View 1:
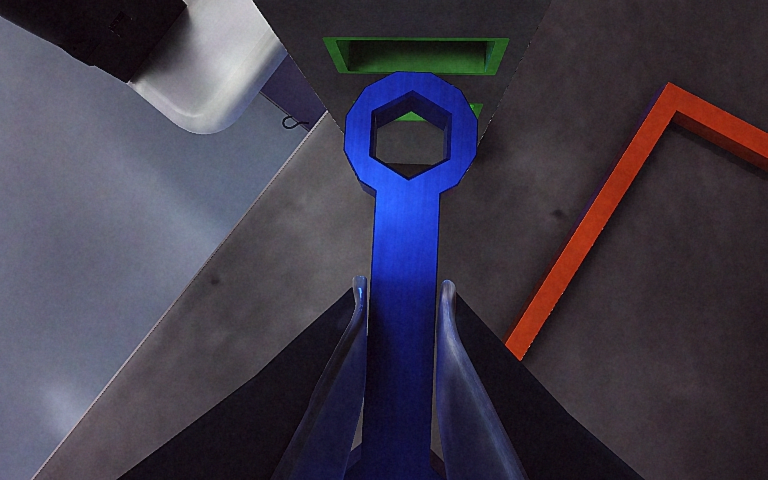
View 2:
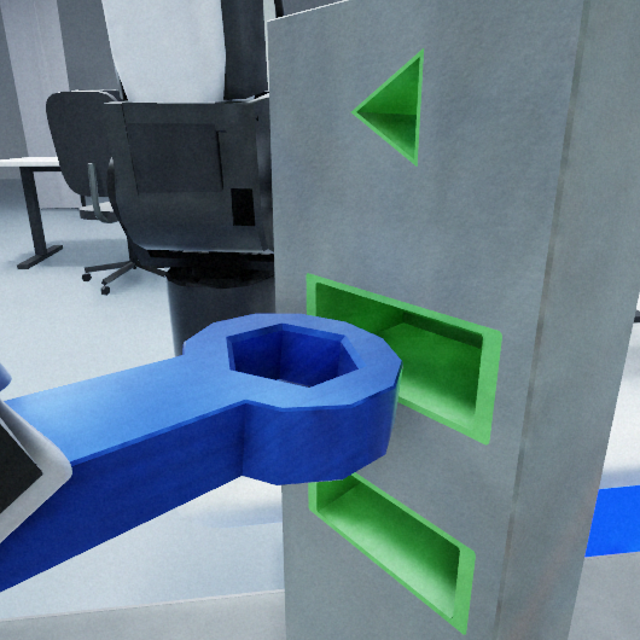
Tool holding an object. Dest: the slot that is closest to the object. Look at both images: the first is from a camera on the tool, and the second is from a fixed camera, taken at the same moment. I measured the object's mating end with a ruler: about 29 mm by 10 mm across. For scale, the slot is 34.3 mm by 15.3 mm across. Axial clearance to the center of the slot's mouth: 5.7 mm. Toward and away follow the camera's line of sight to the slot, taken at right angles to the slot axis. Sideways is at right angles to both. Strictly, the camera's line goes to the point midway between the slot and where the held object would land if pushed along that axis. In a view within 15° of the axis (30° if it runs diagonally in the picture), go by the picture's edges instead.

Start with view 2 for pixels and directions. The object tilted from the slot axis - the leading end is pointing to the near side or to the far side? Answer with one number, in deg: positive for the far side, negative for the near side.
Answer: +3

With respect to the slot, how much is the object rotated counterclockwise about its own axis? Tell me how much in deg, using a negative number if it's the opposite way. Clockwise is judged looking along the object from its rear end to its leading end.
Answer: -3

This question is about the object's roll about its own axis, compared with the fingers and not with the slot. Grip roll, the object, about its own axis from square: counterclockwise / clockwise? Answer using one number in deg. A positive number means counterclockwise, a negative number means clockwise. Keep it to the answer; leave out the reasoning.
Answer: 0

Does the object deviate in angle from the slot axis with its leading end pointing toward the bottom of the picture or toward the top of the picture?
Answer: Down
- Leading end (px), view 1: [412, 82]
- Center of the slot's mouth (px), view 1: [414, 57]
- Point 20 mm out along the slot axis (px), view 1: [409, 142]
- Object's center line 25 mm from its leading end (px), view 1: [407, 187]
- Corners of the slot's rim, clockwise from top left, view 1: [335, 40], [495, 40], [484, 73], [348, 71]
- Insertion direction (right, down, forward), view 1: [0.06, -1.00, 0.02]
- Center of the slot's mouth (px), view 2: [385, 347]
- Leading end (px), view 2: [361, 358]
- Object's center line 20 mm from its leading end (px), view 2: [259, 395]
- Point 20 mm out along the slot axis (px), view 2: [291, 388]
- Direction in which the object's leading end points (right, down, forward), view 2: [0.72, -0.14, 0.68]
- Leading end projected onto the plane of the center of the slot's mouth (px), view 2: [384, 348]
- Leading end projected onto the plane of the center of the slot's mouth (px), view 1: [414, 58]
